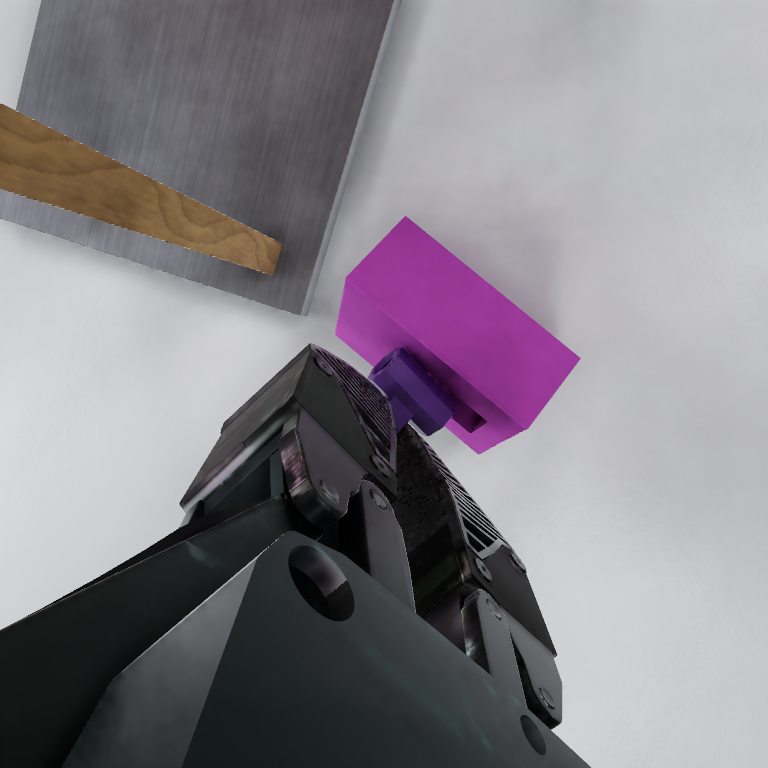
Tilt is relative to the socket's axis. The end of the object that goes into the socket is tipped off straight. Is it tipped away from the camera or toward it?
toward

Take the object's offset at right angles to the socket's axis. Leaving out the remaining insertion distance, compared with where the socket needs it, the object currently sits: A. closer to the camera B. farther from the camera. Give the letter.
A

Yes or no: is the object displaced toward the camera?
Yes

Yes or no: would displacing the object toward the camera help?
No

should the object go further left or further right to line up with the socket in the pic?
further right

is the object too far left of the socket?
yes

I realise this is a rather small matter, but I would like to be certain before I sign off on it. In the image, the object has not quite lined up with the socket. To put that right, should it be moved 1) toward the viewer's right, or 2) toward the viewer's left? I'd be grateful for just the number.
1

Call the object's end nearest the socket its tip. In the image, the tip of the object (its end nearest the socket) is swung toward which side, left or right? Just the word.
right
